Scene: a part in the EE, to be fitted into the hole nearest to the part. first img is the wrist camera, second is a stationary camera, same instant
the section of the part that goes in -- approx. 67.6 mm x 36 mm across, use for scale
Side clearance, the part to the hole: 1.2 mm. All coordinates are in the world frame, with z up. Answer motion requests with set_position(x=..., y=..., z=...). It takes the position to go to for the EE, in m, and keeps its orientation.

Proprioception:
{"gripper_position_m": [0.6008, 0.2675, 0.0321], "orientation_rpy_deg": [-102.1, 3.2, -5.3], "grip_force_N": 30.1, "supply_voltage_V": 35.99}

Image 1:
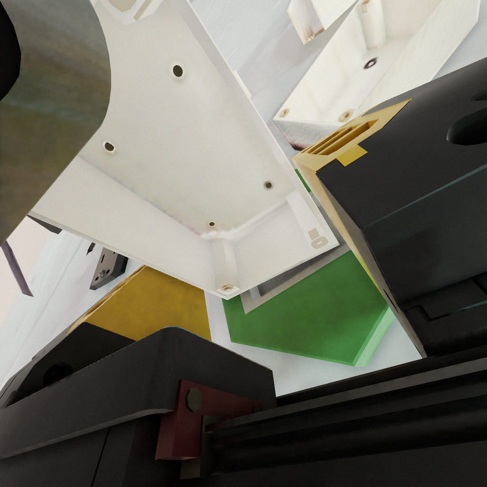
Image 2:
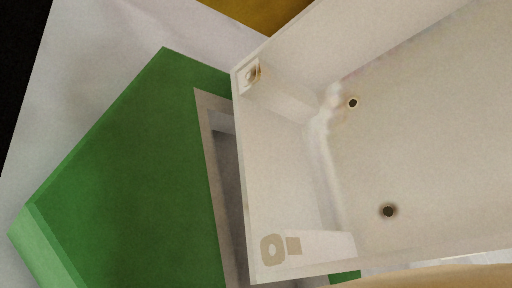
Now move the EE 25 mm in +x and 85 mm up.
set_position(x=0.6258, y=0.2675, z=0.1171)

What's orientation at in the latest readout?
[-102.1, 3.2, -5.3]
